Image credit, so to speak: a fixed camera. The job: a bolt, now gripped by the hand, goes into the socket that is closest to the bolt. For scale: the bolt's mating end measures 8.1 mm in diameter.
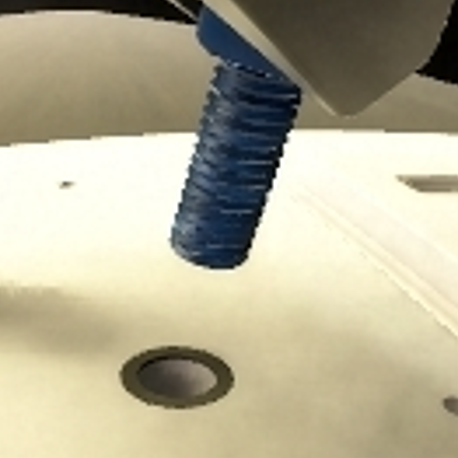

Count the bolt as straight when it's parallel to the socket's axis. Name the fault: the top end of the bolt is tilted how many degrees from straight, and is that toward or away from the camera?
8.2 degrees toward the camera

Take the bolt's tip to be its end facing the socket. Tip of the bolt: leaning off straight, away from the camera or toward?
Away

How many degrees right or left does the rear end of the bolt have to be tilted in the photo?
11.7° left.

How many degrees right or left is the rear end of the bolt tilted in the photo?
11.7° right.

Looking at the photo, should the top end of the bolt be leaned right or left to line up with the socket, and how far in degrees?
Left, 11.7°

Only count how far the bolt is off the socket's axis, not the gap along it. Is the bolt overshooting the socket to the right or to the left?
right

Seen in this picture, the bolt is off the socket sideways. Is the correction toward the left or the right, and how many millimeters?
Toward the left, 2.6 mm
